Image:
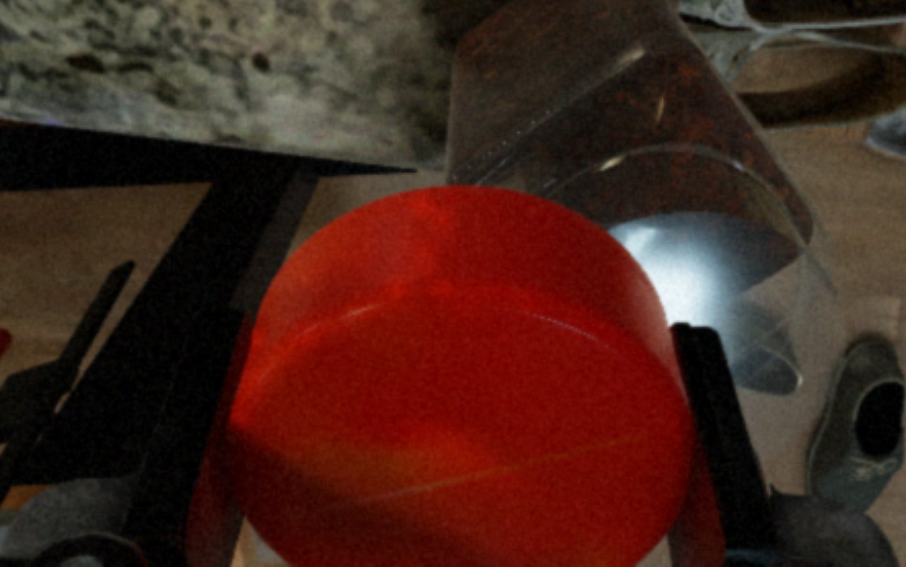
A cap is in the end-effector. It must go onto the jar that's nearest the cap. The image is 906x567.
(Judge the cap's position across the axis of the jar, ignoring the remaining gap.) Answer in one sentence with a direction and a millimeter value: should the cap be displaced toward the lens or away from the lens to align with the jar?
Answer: It should be displaced 12.7 mm away from the lens.
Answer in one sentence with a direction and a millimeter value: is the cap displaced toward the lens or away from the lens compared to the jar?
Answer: It is displaced 12.7 mm toward the lens.
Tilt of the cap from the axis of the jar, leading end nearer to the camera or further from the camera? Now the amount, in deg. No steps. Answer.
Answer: 5° nearer
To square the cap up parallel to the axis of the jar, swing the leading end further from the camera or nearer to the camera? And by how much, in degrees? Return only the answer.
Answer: 5° further
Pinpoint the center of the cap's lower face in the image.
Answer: [461, 359]
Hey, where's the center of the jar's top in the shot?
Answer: [676, 362]
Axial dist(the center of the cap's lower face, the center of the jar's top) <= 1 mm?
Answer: no
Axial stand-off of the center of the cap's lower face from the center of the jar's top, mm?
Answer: 11.5 mm
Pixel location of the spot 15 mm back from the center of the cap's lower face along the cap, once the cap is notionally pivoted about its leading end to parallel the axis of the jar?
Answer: [458, 428]
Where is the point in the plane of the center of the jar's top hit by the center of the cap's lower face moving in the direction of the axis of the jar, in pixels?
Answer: [463, 315]
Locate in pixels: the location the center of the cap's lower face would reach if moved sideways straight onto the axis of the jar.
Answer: [689, 408]
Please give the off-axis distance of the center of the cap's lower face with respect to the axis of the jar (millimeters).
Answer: 32.8
